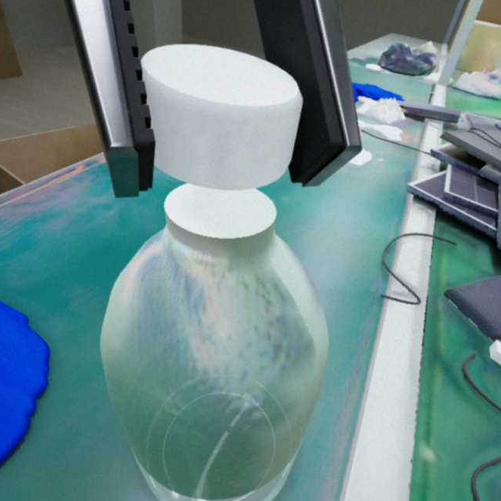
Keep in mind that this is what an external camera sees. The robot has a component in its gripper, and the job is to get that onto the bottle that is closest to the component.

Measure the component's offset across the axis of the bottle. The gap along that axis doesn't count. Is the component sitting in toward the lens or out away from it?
out
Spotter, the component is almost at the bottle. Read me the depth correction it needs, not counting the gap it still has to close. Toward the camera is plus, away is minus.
+1.6 mm
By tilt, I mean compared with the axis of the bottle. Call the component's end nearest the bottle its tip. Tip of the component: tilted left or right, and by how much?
Left by 2°
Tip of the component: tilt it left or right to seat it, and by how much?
Right by 2°
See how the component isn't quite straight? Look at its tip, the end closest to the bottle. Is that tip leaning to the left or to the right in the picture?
Left
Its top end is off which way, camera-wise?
Toward the camera.
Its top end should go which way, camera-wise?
Away from the camera.
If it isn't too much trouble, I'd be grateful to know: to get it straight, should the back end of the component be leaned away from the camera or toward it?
Away
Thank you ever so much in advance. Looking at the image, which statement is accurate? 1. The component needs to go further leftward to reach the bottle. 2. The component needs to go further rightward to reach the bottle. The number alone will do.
2
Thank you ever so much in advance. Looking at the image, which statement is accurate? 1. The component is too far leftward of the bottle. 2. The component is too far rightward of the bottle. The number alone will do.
1
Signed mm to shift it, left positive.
-1.4 mm
